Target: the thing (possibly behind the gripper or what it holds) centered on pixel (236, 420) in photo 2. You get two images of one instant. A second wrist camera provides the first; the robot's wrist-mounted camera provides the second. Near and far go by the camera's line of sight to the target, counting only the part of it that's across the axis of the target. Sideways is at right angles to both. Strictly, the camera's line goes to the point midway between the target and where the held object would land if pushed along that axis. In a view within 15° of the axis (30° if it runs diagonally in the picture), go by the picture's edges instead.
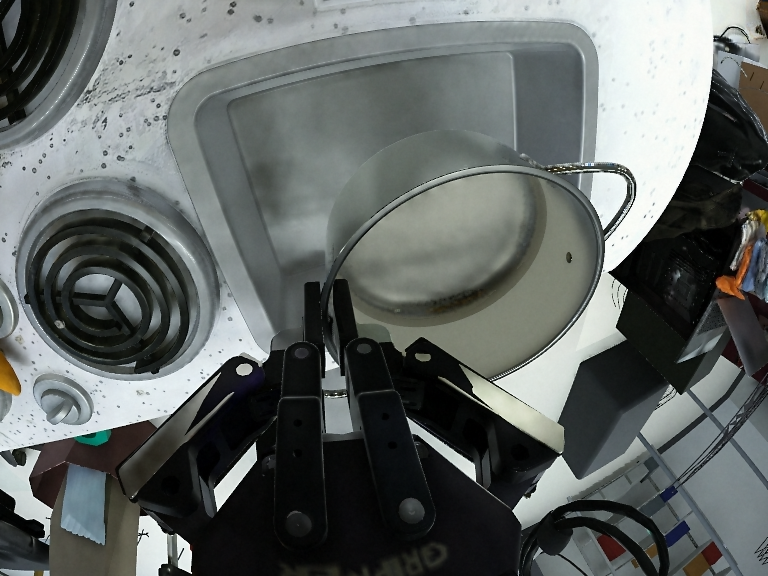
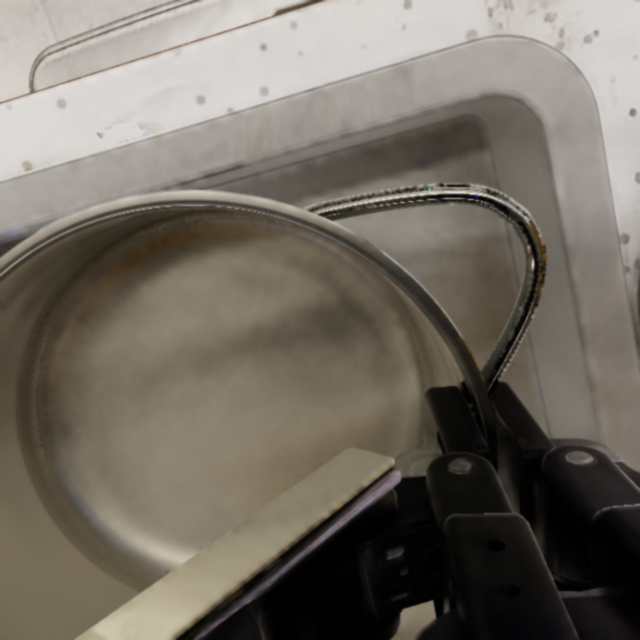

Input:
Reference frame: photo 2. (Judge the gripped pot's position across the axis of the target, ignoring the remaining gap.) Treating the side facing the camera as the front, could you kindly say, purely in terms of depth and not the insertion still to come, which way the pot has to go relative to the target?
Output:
Toward the back

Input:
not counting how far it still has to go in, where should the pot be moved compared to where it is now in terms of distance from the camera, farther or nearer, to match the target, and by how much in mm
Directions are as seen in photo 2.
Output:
farther, 16.0 mm

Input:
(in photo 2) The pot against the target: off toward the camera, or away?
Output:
toward the camera

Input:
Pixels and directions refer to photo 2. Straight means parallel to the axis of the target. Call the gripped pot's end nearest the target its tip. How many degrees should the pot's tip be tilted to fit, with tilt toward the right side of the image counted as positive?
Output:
2°

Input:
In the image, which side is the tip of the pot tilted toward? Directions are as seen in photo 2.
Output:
Left

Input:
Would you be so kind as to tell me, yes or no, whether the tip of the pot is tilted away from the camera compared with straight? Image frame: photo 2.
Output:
Yes

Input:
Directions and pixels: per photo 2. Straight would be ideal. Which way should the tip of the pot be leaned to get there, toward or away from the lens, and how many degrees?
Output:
Toward the lens, 9°

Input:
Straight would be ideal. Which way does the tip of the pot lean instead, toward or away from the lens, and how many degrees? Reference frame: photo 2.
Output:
Away from the lens, 9°
